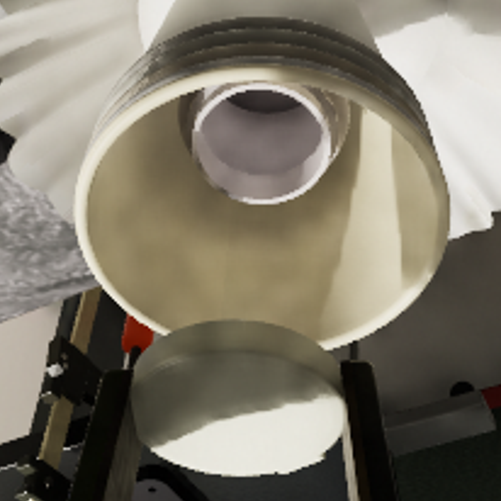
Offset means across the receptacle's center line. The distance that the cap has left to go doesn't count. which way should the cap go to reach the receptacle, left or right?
right

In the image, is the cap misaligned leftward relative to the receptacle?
Yes

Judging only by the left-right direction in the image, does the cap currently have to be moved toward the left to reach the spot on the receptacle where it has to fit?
No

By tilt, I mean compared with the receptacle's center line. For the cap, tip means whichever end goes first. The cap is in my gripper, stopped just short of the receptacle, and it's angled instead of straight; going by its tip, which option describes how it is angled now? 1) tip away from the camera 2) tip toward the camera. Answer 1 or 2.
2

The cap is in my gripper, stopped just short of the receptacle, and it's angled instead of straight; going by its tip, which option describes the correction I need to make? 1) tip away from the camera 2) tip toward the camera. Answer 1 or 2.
1

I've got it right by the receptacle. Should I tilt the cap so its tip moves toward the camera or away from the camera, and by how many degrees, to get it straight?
Tip away from the camera, 3°

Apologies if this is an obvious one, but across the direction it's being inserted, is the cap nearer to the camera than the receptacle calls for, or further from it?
further
